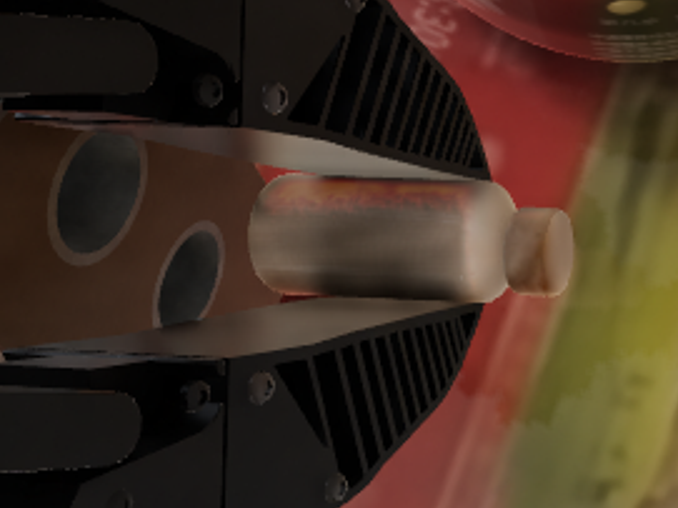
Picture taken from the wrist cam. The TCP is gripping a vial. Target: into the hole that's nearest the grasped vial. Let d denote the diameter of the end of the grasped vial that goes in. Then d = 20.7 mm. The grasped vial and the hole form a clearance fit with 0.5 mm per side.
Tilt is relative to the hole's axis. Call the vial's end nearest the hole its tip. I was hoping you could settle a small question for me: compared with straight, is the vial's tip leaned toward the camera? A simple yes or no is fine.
No
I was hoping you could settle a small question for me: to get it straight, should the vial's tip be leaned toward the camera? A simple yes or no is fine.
Yes
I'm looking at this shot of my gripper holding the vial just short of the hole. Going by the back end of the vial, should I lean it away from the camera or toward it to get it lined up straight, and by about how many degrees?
Away from the camera, 12°
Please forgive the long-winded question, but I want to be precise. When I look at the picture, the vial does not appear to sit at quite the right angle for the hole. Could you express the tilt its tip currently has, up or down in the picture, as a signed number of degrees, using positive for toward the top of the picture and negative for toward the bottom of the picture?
-10°
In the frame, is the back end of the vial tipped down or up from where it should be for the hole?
up
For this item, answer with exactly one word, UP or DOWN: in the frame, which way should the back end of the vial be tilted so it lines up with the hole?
DOWN
